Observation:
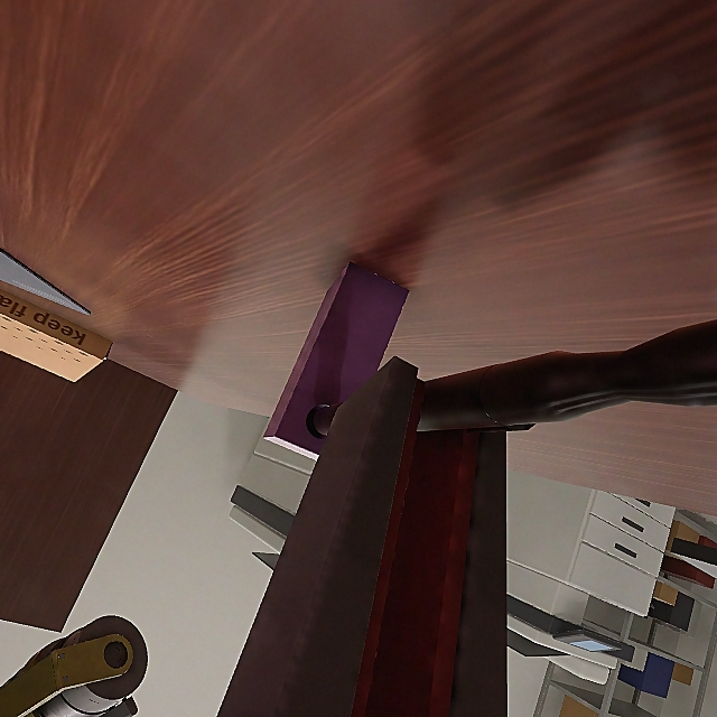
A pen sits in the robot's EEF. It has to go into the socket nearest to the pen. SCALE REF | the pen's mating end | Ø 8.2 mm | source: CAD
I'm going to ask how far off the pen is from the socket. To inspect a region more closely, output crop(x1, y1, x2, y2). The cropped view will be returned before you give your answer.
crop(270, 350, 390, 470)
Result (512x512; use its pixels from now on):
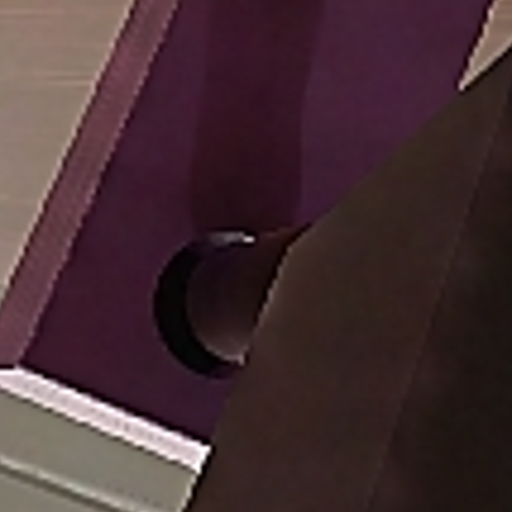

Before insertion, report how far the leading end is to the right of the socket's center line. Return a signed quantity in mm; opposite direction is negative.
+0.2

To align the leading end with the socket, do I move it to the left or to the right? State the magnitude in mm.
left, 0.2 mm

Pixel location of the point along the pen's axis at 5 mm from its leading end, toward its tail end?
x=263, y=298

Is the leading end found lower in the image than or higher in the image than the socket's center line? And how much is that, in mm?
higher, 0.1 mm

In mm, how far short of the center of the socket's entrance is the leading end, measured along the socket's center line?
Can't tell exactly from nearly end-on: probably 0 to 10 mm. A look from the side would settle it.

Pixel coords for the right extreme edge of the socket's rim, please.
x=299, y=306

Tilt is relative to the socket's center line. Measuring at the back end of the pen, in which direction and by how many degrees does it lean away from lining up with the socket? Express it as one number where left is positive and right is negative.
-6°

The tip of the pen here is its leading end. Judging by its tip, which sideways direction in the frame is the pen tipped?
Left

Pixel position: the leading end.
x=240, y=302

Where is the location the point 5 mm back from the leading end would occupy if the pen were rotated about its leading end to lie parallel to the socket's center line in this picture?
x=255, y=299

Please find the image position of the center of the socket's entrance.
x=227, y=305

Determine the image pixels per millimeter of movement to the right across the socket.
14.4

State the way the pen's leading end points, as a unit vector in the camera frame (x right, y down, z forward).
[-0.34, 0.15, 0.93]

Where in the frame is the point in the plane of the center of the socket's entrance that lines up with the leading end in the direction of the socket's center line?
x=230, y=304

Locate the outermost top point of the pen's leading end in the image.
x=241, y=241
